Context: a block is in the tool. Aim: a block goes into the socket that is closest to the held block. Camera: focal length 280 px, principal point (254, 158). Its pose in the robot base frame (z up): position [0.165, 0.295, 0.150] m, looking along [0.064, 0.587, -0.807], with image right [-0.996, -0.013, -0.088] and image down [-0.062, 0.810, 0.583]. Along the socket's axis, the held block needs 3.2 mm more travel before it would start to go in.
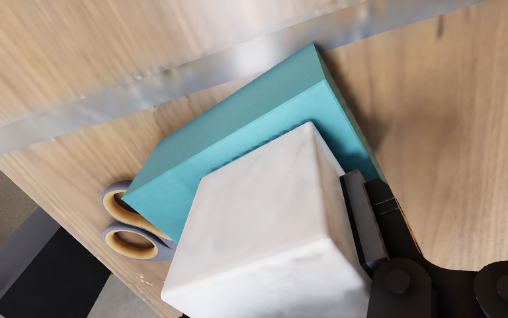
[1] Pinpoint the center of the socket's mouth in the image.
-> (285, 196)

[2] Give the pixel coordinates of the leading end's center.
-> (285, 192)

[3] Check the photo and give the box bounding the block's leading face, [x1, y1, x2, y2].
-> [200, 118, 368, 243]

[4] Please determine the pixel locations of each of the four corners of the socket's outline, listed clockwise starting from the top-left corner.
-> (198, 179), (310, 119), (370, 212), (267, 249)

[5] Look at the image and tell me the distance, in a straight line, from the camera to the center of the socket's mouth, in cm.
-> 13.1 cm

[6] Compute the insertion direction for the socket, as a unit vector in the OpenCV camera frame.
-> [0.09, -0.58, 0.81]

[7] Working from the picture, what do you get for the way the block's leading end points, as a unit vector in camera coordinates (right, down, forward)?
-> [0.08, -0.60, 0.79]

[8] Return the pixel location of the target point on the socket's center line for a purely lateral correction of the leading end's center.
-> (285, 201)

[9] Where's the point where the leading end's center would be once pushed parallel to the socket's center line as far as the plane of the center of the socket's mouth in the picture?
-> (285, 188)

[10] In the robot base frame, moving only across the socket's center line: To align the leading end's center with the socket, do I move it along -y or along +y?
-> +y

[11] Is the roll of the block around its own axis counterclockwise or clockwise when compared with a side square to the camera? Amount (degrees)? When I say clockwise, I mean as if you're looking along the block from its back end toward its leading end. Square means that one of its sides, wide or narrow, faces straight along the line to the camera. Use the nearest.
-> counterclockwise, 31 degrees

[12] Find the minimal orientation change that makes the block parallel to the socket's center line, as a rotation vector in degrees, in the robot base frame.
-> [1, 0, 0]

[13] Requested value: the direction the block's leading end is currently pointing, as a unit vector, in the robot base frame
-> [0.01, -0.02, -1.00]

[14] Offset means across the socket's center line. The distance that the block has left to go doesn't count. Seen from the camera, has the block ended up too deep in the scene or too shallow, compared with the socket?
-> Too shallow

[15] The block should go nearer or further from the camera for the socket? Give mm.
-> Further, 5.1 mm.

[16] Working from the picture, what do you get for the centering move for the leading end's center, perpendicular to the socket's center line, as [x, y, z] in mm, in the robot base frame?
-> [-0.2, 5.1, 0.0]

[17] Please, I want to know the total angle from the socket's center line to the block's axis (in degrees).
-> 1 degree
